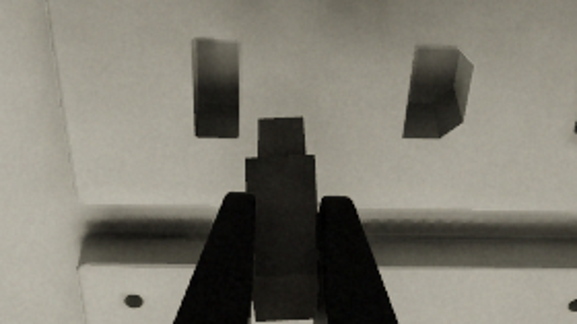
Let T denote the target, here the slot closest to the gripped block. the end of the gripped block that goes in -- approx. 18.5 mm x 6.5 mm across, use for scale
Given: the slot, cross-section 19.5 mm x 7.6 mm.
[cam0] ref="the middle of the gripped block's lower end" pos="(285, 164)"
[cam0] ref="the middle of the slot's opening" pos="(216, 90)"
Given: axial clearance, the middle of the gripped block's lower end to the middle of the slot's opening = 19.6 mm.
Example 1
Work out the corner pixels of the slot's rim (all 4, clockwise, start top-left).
(191, 38), (239, 39), (239, 138), (195, 137)
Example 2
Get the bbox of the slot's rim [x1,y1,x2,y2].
[191, 38, 239, 138]
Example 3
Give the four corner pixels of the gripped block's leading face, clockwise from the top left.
(258, 118), (303, 116), (309, 205), (268, 207)
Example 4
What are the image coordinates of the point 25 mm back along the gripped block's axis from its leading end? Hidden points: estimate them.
(285, 294)
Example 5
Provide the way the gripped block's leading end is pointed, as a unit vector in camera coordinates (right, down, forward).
[-0.03, -0.74, 0.67]
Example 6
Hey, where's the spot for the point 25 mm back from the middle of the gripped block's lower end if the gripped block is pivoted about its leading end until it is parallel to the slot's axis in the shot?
(288, 282)
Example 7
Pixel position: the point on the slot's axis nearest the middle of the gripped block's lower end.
(211, 164)
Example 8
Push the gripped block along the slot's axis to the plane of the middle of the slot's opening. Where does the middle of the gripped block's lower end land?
(283, 90)
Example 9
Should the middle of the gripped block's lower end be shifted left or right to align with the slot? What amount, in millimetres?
left, 11.1 mm
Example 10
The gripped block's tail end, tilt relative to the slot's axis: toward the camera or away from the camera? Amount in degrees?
away, 6°
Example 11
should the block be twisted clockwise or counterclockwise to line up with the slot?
clockwise
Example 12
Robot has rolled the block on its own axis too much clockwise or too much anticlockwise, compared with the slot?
anticlockwise
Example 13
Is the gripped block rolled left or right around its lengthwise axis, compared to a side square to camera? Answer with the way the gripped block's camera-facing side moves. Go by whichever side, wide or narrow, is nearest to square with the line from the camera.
left
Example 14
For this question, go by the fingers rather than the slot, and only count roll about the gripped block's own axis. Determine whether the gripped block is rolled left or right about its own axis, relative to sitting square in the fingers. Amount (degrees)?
left, 7°
